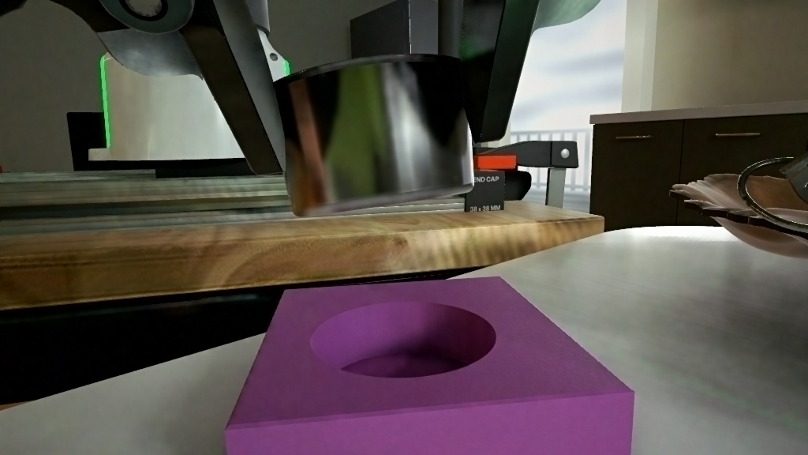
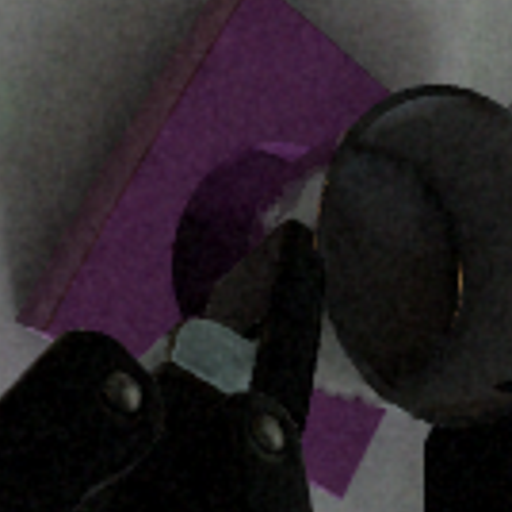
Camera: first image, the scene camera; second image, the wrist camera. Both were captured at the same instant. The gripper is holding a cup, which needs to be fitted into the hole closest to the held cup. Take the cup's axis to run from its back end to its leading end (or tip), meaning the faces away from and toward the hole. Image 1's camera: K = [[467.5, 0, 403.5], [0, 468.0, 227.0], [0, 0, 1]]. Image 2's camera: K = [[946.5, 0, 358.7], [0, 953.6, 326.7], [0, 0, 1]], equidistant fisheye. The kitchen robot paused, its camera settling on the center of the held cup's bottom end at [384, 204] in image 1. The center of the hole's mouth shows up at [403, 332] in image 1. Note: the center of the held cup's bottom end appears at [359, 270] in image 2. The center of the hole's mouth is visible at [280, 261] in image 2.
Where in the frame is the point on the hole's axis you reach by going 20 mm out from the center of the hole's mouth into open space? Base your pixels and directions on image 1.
[401, 264]
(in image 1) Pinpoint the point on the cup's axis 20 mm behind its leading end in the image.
[373, 129]
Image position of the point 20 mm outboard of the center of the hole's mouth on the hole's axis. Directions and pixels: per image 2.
[329, 267]
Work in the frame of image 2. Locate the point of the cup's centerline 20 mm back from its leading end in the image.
[424, 260]
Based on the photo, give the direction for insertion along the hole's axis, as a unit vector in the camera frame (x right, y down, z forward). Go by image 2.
[-0.57, -0.11, 0.81]
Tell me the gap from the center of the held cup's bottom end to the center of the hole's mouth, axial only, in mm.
37
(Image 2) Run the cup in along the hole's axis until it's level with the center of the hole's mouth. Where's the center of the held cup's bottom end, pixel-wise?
[262, 260]
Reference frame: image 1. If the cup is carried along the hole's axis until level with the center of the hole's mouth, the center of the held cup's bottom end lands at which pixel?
[389, 336]
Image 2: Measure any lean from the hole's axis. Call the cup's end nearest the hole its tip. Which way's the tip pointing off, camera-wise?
Away from the camera.
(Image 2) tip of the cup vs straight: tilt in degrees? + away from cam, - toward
+2°
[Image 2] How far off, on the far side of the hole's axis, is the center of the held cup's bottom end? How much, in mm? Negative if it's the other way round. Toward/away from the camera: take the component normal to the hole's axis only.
-5
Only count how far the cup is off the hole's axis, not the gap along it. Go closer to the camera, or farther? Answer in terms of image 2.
Farther.
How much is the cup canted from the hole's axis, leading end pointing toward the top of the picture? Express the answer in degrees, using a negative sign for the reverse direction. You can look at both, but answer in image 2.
-9
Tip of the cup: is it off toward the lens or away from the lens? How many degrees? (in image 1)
Toward the lens, 6°
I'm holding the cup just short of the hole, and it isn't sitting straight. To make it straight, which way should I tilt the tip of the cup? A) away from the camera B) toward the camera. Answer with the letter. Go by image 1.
A
